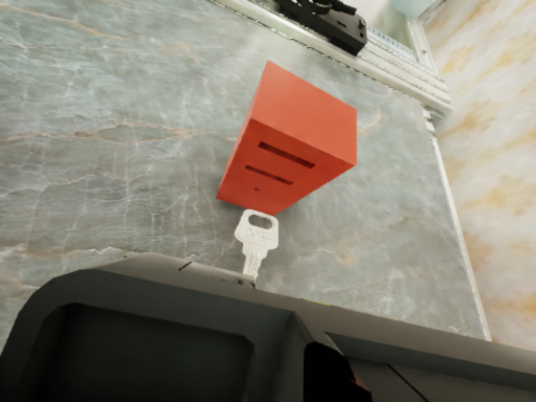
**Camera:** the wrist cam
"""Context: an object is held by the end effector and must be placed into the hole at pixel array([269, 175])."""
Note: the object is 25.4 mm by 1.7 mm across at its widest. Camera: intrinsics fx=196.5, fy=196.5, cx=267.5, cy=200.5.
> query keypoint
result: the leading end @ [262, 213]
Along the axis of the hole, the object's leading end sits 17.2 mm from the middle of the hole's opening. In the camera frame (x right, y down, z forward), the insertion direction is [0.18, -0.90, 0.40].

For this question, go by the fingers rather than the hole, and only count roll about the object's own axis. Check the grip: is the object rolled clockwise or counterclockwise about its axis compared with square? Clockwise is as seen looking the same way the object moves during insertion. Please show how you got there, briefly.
Across its leading end, its midline runs from [245, 207] to [277, 218]
Square in the fingers, that would run from [245, 209] to [278, 217]
So it's rolled about 12° clockwise
So: Clockwise

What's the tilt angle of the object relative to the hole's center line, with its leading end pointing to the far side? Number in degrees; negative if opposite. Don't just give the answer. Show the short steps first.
If it were straight, the object would be seen about 70° from end-on
It's seen about 70° from end-on
Its rear end leans 70 - 70 = 0°
So: 0

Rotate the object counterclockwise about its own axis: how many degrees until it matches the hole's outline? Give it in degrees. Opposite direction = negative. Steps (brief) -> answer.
Across its leading end, its midline runs from [245, 207] to [277, 218]
Matched to the hole, that would run from [245, 208] to [277, 218]
So it's rolled about 1° clockwise
So: +1

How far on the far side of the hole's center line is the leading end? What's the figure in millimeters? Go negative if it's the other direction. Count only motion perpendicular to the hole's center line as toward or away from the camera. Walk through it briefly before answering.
Leading end at [262, 213], hole at [269, 175]
Gap along the axis ≈ 17.2 mm
Pushed straight in, it lands at [267, 186]
Its miss has a component of 11.4 px to the far side
Scale that way ≈ 0.85 px/mm
Offset = 11.4 / 0.85 = 13.4 mm
So: +13.4

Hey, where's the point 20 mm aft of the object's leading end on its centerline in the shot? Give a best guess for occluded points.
[254, 248]

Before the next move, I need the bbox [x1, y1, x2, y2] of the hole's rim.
[244, 164, 293, 185]

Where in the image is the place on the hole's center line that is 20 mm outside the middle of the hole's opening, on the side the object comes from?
[262, 209]

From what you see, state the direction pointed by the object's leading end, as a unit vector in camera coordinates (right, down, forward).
[0.18, -0.90, 0.40]

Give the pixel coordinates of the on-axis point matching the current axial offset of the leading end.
[263, 204]
